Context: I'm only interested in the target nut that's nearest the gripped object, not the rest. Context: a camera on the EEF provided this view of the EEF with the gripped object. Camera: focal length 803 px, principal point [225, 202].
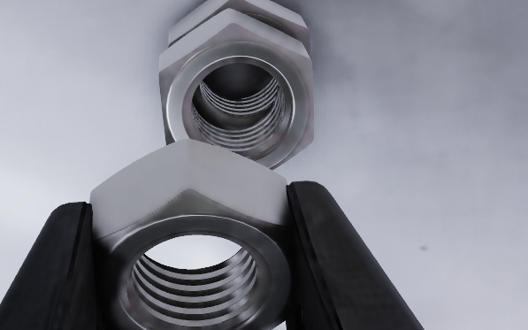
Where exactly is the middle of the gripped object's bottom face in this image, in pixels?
[191, 221]

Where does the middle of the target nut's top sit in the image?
[237, 110]

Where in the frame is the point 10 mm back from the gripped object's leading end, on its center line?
[195, 276]

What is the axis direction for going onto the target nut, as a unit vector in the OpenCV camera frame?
[-0.05, -0.45, 0.89]

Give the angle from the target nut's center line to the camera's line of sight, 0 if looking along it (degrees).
20.3

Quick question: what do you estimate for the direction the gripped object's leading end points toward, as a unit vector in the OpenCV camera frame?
[-0.07, -0.62, 0.78]

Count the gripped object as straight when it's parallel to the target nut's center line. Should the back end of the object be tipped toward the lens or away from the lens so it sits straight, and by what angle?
Toward the lens, 12.1°

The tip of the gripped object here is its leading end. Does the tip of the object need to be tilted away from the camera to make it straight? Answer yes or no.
yes

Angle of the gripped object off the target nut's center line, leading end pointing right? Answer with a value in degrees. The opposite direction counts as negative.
-0.3

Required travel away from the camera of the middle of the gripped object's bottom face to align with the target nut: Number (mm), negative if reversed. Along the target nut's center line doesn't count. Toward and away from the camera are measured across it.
-3.7

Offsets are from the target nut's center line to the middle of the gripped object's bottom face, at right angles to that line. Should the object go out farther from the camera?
No
